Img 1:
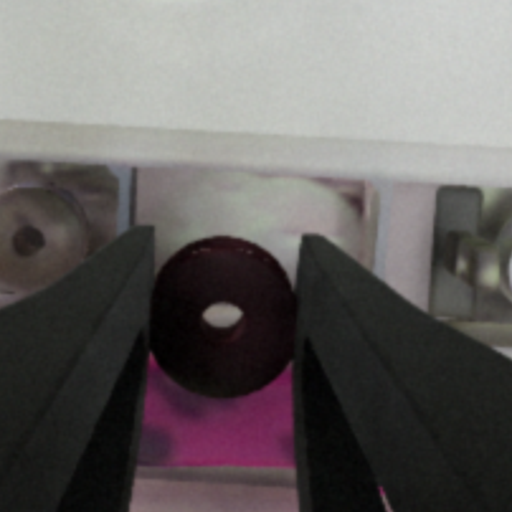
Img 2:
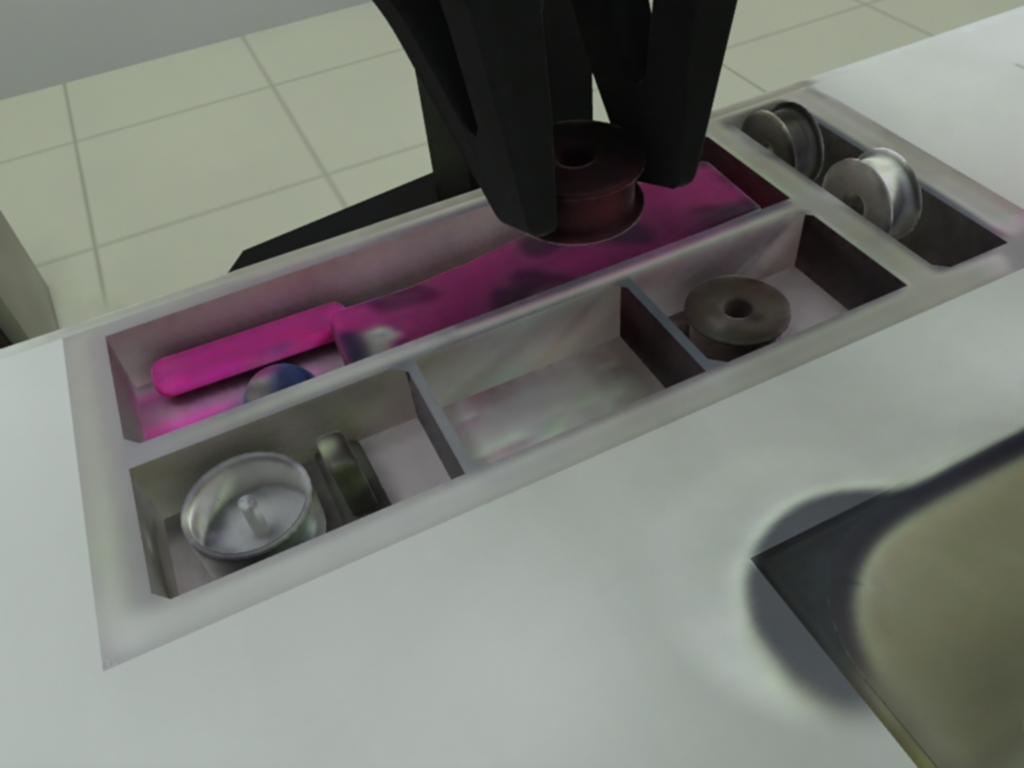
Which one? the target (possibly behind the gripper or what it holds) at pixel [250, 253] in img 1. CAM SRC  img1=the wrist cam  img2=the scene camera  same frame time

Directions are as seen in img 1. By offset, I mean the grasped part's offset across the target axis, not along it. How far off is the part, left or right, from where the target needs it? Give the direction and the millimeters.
5.6 mm left
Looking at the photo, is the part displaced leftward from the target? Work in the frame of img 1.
Yes
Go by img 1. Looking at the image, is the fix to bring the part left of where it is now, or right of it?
The fix is to bring it right.
